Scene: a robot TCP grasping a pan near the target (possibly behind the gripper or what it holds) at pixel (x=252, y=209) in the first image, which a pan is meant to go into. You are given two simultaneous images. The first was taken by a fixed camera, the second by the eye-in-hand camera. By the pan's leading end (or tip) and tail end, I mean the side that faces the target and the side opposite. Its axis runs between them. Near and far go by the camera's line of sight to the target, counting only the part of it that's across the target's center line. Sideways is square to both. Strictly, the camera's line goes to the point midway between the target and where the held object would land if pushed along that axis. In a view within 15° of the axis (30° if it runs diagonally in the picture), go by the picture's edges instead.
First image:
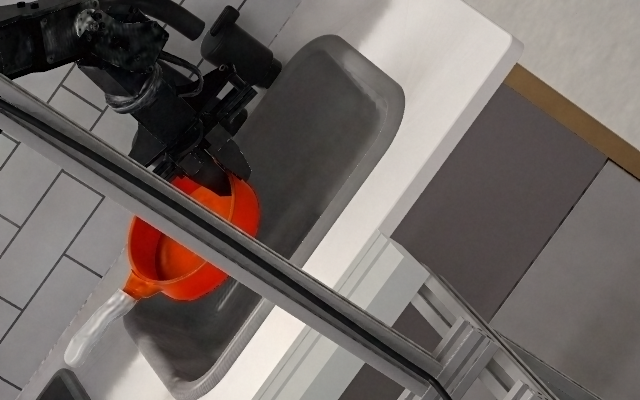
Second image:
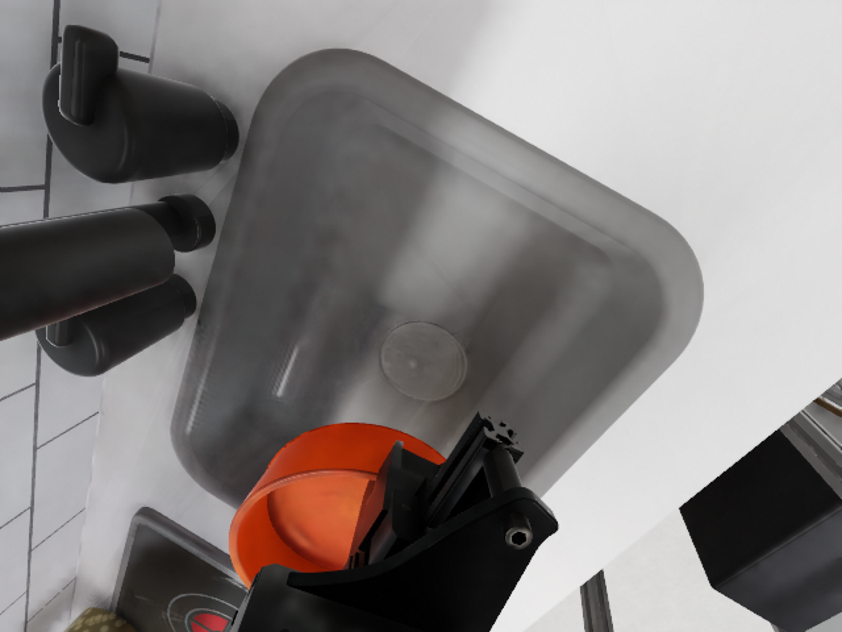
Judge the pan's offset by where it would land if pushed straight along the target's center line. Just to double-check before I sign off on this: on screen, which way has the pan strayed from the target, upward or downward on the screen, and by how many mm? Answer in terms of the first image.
Downward, 31.8 mm

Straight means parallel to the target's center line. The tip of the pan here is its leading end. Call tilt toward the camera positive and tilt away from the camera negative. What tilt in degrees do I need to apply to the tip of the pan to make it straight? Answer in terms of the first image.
+12.6°

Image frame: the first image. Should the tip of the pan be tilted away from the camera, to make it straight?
No

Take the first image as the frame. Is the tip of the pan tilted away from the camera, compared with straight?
Yes

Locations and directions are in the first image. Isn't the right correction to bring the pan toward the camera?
No

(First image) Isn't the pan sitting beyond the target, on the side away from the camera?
No

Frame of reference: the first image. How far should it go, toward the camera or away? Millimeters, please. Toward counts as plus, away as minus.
-16.3 mm
